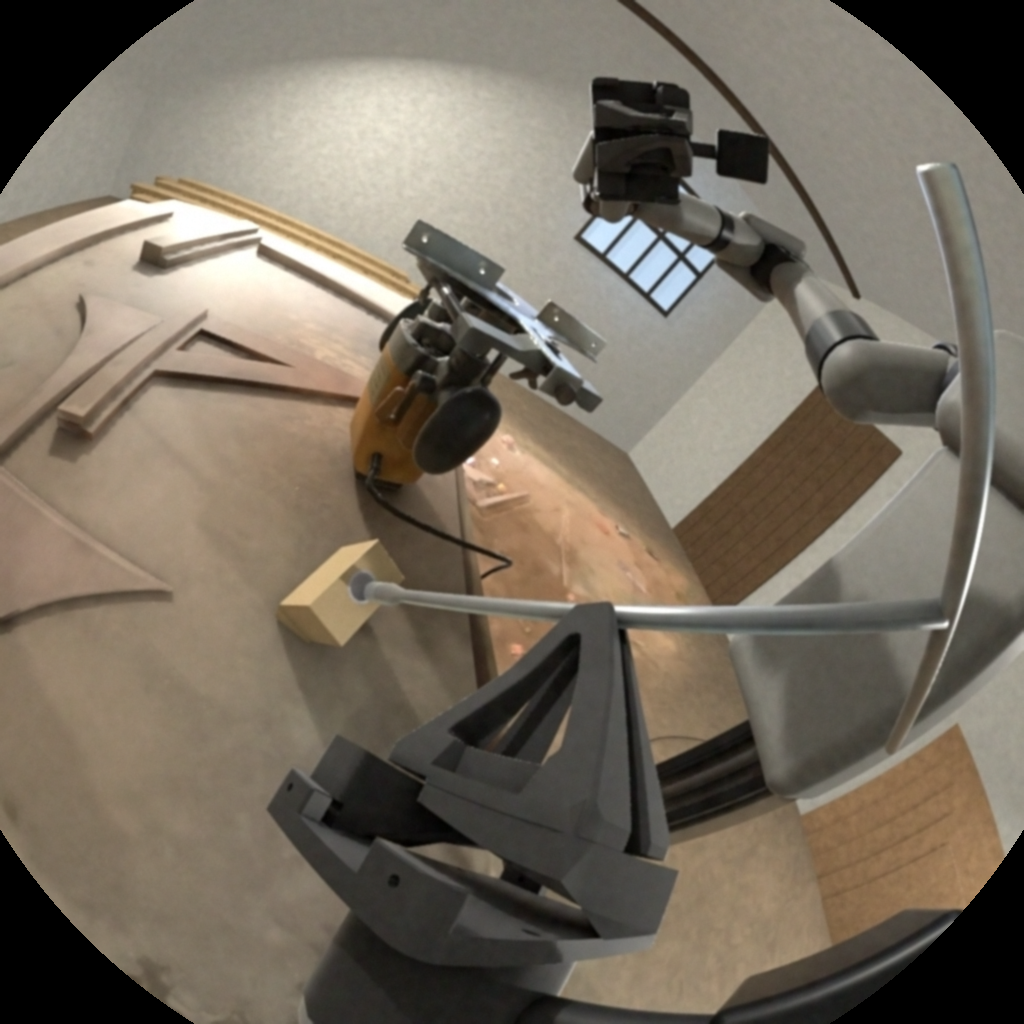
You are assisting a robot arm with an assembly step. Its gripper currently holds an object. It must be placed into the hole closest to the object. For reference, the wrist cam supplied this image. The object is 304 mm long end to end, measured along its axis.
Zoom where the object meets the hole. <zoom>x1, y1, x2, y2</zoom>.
<zoom>330, 530, 440, 640</zoom>
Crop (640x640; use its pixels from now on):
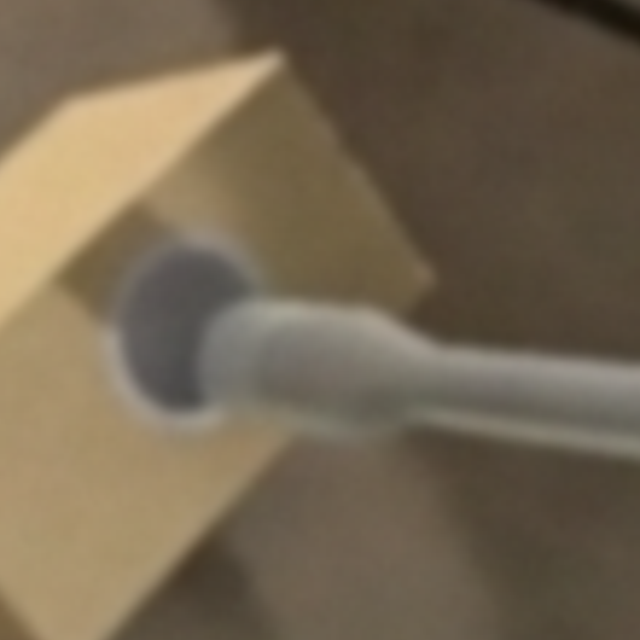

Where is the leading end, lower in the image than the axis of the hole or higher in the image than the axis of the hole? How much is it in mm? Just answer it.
lower, 3.9 mm

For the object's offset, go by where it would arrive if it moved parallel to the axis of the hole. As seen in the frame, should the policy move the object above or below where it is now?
Above

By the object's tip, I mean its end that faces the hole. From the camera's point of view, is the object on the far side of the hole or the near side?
The far side

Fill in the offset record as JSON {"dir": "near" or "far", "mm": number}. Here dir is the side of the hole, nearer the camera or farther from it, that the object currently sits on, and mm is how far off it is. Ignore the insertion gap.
{"dir": "far", "mm": 6.5}

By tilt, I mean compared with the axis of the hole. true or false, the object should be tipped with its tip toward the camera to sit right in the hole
true

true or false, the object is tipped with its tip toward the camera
false
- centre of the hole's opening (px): [190, 330]
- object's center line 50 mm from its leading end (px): [443, 376]
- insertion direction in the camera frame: [-0.78, 0.17, 0.60]
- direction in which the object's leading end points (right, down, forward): [-0.68, 0.13, 0.72]
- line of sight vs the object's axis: 24°
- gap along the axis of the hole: 2.3 mm
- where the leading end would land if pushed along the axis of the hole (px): [237, 360]
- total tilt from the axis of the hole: 9°
